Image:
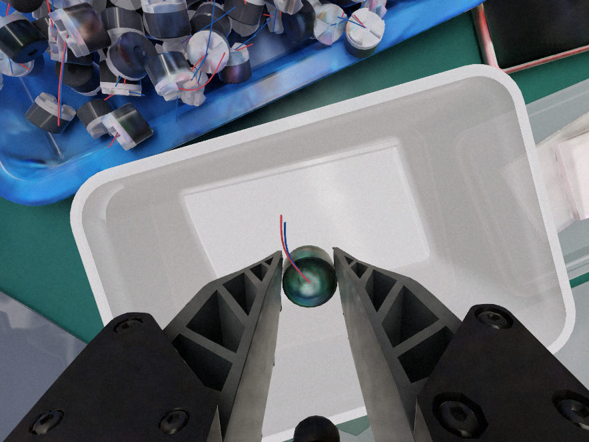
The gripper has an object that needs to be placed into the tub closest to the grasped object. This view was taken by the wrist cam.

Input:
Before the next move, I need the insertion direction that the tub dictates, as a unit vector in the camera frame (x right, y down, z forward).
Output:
[-0.04, -0.05, 1.00]
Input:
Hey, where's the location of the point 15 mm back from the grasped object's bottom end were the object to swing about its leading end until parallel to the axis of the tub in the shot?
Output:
(310,281)
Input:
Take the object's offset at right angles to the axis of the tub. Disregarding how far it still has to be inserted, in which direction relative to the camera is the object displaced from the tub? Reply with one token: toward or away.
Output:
toward
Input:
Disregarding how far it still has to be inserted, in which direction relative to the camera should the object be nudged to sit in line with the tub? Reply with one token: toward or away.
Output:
away
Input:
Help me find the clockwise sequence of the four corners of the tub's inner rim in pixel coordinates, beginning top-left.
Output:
(96,194), (483,81), (546,324), (177,439)
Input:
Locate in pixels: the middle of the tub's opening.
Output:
(329,262)
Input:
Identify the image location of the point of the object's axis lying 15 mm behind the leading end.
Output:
(310,288)
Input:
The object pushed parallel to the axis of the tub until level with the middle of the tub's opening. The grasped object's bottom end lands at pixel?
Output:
(306,261)
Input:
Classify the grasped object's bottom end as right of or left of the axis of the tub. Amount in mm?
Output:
8.8 mm left
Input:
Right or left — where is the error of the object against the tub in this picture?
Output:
Left
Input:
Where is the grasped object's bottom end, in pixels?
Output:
(308,268)
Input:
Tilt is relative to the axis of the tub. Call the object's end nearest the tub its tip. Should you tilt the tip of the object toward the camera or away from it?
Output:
away
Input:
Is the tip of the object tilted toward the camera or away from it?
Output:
toward
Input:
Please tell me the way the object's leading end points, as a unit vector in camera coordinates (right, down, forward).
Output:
[-0.04, -0.21, 0.98]
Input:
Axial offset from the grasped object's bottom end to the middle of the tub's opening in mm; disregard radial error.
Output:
10.0 mm
